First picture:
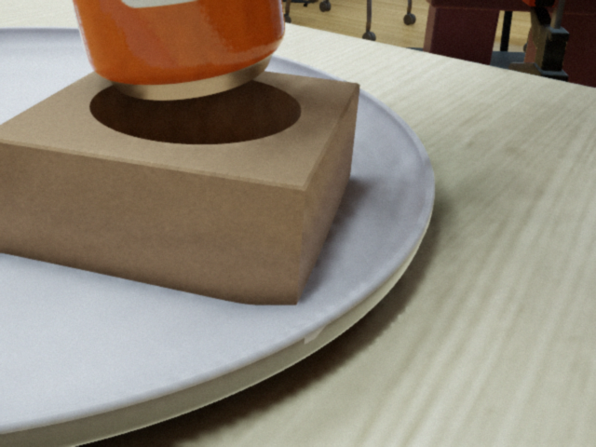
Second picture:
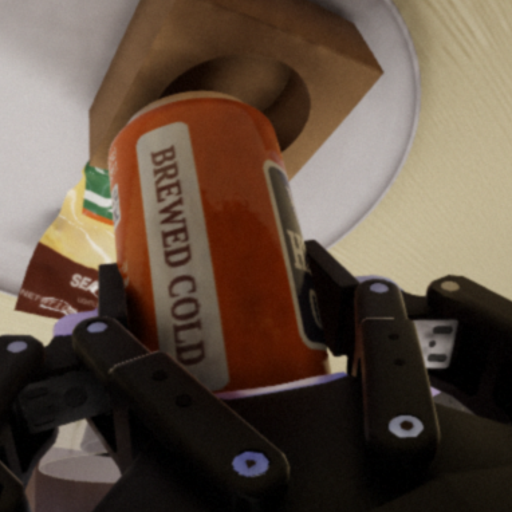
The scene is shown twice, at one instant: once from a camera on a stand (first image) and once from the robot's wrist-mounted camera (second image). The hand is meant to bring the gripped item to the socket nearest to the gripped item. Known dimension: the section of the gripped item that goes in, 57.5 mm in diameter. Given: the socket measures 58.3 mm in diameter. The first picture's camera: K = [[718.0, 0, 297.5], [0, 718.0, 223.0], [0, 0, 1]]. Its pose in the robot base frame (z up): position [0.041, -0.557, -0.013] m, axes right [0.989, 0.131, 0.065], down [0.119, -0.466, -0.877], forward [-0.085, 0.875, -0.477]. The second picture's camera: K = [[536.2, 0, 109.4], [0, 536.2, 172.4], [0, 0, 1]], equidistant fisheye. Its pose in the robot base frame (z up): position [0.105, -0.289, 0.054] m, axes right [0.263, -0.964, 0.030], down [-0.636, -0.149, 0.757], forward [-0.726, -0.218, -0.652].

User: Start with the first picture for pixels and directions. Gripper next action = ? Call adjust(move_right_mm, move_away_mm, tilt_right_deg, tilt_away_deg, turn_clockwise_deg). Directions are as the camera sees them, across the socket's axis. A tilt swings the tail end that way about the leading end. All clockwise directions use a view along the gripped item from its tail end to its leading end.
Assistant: adjust(1.4, -16.5, 10, 3, 0)
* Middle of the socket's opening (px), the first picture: [197, 104]
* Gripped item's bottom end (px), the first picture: [192, 70]
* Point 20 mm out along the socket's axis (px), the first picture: [197, 32]
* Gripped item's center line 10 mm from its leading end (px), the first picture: [186, 37]
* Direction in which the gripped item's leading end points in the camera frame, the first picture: [0.10, 0.84, 0.53]
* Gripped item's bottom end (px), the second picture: [188, 132]
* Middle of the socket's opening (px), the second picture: [232, 119]
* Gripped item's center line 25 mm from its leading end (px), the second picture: [200, 195]
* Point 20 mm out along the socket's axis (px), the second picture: [243, 161]
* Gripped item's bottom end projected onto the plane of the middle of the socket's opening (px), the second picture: [186, 122]
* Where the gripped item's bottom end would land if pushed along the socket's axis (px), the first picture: [192, 85]
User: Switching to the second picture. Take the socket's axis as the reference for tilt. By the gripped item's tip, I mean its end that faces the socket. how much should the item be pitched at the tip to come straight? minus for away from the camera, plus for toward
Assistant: -10°
